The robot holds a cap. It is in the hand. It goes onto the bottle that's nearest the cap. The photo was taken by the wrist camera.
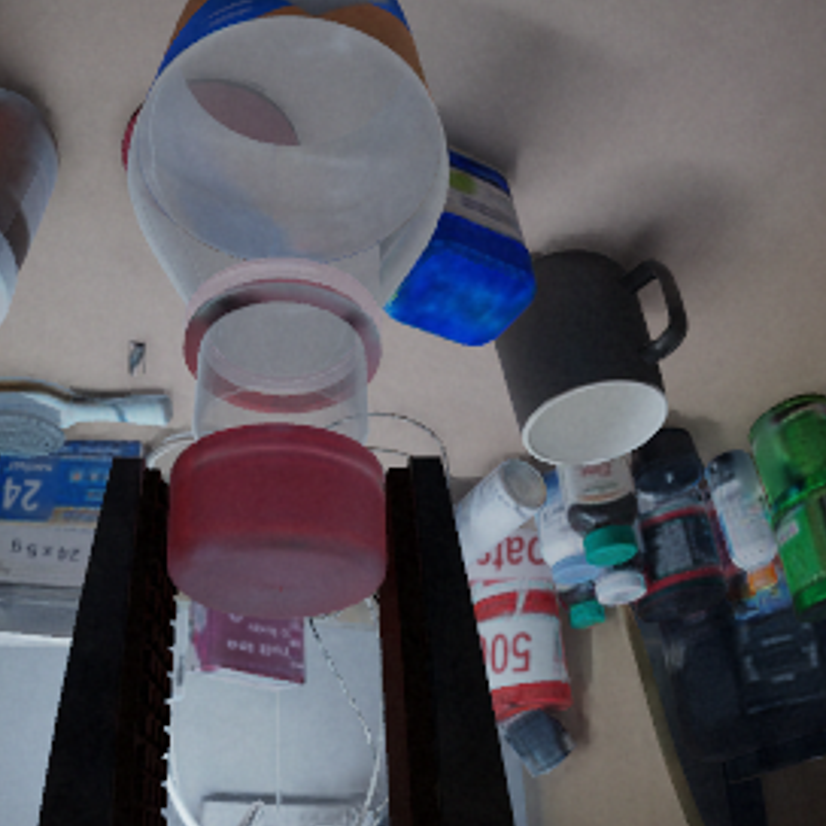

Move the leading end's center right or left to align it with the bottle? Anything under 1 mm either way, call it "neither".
neither
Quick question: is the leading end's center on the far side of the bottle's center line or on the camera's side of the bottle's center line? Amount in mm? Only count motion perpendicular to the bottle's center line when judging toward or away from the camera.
Far side, 4.7 mm
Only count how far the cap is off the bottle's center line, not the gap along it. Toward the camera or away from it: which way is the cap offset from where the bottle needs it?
Away
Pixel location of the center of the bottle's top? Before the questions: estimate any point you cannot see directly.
(280, 434)
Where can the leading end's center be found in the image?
(277, 481)
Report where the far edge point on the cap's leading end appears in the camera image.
(276, 528)
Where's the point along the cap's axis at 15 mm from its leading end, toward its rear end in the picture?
(276, 574)
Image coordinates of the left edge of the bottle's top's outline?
(191, 432)
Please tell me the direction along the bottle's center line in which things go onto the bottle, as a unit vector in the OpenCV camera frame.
[-0.01, -0.79, 0.62]
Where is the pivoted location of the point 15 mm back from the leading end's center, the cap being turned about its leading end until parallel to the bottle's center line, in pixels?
(275, 574)
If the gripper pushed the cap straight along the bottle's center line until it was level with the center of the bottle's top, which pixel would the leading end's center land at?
(278, 451)
